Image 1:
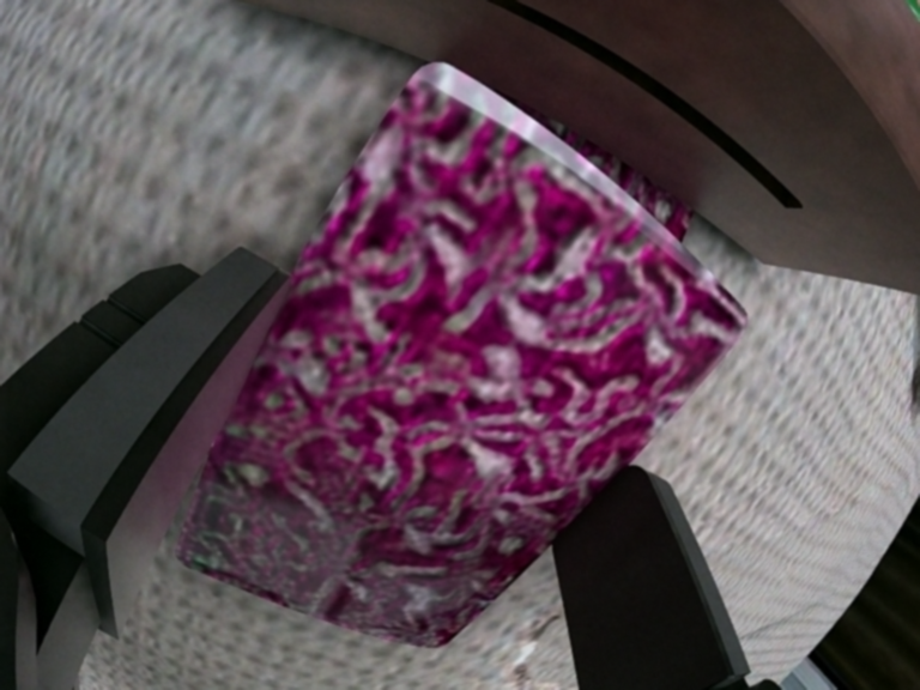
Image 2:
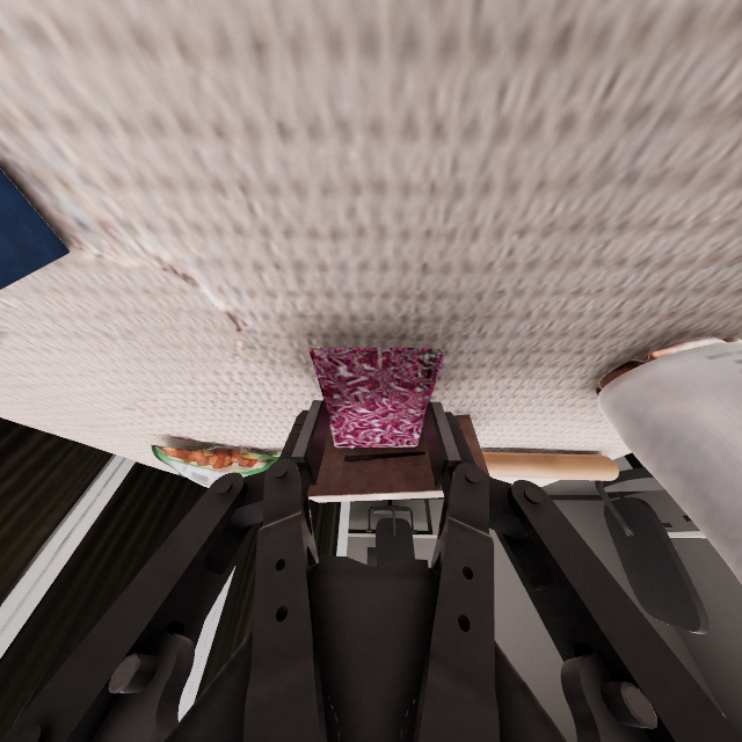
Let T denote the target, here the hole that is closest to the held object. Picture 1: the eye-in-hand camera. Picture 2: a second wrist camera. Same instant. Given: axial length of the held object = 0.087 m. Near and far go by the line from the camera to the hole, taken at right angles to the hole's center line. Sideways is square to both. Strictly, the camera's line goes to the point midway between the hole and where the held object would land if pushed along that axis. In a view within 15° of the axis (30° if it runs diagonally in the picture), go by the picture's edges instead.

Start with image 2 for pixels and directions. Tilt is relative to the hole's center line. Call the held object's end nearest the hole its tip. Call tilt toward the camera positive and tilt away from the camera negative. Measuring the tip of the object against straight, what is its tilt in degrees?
+3.1°
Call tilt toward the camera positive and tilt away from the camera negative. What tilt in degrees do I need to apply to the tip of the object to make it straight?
-3.1°
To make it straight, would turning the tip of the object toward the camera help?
No
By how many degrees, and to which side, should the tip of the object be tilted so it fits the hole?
11.1° to the right
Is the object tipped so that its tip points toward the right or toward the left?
Its tip points toward the left.
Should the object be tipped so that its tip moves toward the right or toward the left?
Its tip should move toward the right.
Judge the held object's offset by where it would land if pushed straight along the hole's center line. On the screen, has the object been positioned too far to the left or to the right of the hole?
It has been positioned too far to the left.
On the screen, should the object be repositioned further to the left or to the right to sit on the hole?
It should be repositioned further to the right.
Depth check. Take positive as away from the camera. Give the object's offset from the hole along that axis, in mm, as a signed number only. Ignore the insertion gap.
+3.7
